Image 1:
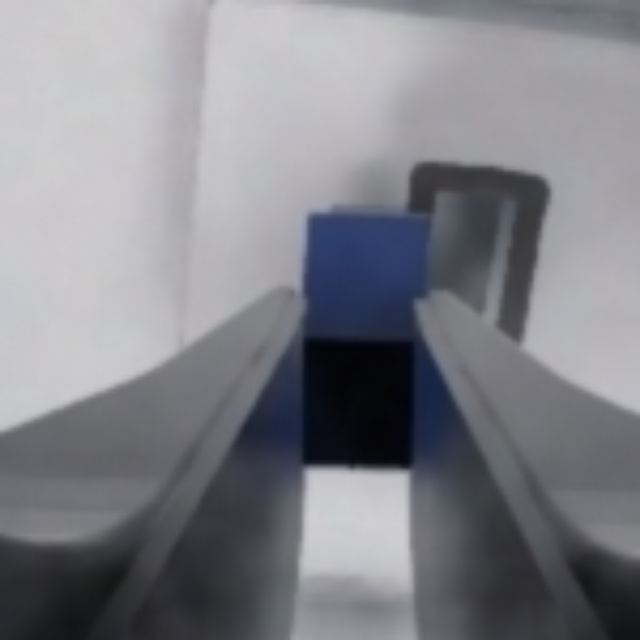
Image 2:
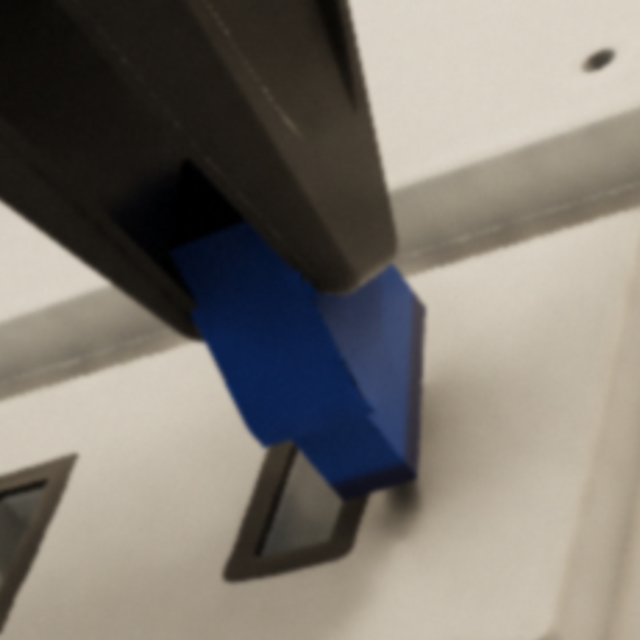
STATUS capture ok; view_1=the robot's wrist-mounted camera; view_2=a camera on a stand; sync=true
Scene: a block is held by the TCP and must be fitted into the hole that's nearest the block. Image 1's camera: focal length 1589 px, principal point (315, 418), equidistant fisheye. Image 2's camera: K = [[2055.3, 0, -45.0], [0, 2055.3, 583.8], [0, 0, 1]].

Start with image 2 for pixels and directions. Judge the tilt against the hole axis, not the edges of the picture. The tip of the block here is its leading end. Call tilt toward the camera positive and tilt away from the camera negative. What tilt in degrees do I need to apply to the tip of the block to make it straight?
+8.9°

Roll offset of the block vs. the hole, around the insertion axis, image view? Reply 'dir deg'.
ccw 5.7

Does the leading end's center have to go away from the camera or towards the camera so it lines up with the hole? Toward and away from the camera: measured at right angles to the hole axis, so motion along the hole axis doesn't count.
away

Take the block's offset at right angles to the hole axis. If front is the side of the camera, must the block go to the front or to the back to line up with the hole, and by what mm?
To the back, 4 mm.

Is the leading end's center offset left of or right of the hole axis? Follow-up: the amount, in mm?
right, 7 mm

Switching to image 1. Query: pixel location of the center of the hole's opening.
(462, 295)

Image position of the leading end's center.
(366, 309)

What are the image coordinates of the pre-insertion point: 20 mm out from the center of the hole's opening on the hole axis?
(475, 399)

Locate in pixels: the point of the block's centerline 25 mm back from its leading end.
(362, 399)

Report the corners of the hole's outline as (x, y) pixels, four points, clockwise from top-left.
(435, 189), (520, 199), (486, 394), (406, 385)

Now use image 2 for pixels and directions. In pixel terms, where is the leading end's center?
(385, 402)

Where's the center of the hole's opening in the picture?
(317, 468)

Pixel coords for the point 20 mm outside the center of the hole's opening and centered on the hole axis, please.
(197, 292)

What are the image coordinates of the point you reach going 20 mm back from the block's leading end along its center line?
(260, 242)

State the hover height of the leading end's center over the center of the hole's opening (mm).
4 mm

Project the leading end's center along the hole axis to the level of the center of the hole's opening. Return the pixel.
(410, 441)

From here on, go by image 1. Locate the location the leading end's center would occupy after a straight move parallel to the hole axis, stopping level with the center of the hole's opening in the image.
(366, 288)
